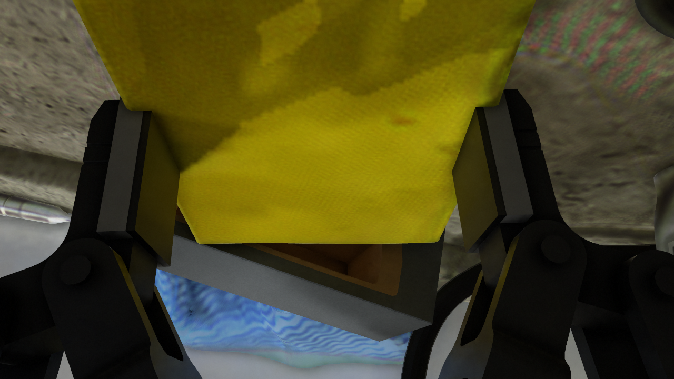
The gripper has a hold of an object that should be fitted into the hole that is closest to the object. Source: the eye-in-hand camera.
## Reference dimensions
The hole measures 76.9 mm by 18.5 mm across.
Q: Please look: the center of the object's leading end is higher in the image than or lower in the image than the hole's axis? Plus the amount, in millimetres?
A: Lower, 3.7 mm

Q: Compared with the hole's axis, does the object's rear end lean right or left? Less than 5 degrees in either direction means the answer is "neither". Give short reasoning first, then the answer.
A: Leading end at [318, 224]
50 mm back along its center line: [315, 119]
If it were straight, that would be at [382, 150]
The difference has a component of 62.9 px left
At about 4.14 px/mm, that's 62.9 / 4.14 = 15.2 mm
Its rear end leans asin(15.2 / 50) = 18° that way, so its leading end points right
Answer: Left

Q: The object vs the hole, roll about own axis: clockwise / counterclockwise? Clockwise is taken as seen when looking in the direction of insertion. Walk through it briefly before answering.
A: Across its leading end, its midline runs from [199, 225] to [434, 222]
Matched to the hole, that would run from [206, 201] to [435, 248]
So it's rolled about 14° counterclockwise
Answer: Counterclockwise

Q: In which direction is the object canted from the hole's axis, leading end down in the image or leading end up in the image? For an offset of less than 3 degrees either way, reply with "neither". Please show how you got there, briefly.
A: Leading end at [318, 224]
50 mm back along its center line: [315, 119]
If it were straight, that would be at [382, 150]
The difference has a component of 25.9 px up in the image
At about 3.72 px/mm, that's 25.9 / 3.72 = 7.0 mm
Its rear end leans asin(7.0 / 50) = 8° that way, so its leading end points down in the image
Answer: Down

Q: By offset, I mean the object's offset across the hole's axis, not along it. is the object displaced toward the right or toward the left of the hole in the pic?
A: toward the right

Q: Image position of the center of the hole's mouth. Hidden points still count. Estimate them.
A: [280, 226]

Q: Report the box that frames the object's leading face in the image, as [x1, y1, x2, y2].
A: [198, 203, 437, 246]

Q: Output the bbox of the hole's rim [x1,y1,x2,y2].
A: [164, 171, 381, 280]

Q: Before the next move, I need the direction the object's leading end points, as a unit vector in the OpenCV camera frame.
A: [-0.02, 0.55, 0.84]

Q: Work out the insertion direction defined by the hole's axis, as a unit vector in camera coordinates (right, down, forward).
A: [-0.33, 0.40, 0.86]

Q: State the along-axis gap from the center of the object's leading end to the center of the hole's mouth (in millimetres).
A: 15.4 mm

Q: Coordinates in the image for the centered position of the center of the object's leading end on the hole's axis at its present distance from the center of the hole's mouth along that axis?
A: [291, 209]

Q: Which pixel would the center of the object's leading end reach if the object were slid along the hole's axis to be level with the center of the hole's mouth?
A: [305, 239]

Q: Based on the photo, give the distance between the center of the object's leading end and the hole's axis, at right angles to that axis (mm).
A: 9.6 mm
